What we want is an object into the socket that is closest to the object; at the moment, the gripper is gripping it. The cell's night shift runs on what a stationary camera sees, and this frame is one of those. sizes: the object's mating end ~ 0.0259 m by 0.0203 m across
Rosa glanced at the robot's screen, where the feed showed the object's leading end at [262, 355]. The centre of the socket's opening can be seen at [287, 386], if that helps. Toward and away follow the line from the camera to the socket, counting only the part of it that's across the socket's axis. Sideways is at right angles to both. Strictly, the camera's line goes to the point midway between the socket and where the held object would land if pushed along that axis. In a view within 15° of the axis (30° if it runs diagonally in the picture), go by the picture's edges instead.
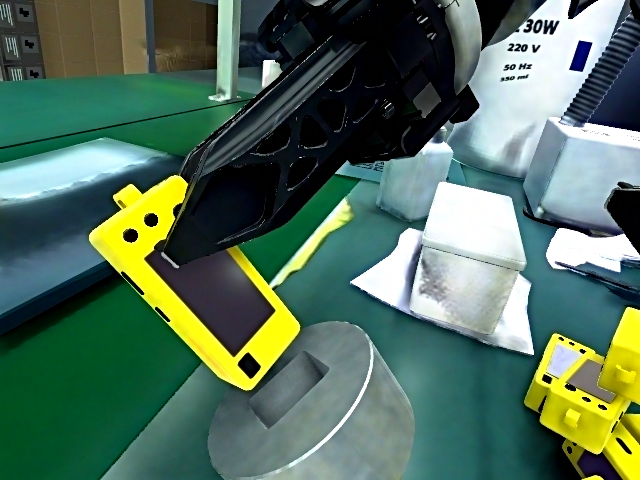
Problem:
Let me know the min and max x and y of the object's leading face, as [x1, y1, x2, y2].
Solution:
[222, 323, 304, 394]

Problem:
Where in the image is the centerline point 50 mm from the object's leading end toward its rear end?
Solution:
[157, 234]

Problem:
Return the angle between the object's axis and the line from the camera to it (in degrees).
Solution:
62.6°

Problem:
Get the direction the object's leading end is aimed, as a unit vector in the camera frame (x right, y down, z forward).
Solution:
[0.54, 0.77, 0.34]

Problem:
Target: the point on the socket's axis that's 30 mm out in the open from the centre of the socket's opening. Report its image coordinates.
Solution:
[235, 319]

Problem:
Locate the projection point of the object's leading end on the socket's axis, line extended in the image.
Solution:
[262, 354]

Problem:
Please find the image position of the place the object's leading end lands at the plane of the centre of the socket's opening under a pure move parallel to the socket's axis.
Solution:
[287, 386]

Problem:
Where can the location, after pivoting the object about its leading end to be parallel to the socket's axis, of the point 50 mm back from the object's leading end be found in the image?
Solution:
[165, 228]

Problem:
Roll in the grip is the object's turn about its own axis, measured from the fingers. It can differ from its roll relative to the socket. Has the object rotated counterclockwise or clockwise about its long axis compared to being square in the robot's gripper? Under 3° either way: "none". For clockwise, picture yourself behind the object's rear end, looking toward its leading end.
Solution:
Counterclockwise

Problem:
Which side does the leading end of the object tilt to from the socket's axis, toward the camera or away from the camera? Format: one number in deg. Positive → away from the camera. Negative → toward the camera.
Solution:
0.7

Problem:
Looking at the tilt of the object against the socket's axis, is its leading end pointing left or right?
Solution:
Right

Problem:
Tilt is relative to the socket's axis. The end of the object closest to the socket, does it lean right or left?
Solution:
It leans right.

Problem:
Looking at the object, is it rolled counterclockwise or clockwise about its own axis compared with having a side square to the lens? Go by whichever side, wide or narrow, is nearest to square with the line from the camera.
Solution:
Counterclockwise

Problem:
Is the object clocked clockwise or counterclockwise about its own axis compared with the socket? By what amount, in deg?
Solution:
Counterclockwise, 12.0°

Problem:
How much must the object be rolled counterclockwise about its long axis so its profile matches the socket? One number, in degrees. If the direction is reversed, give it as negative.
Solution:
-12.0
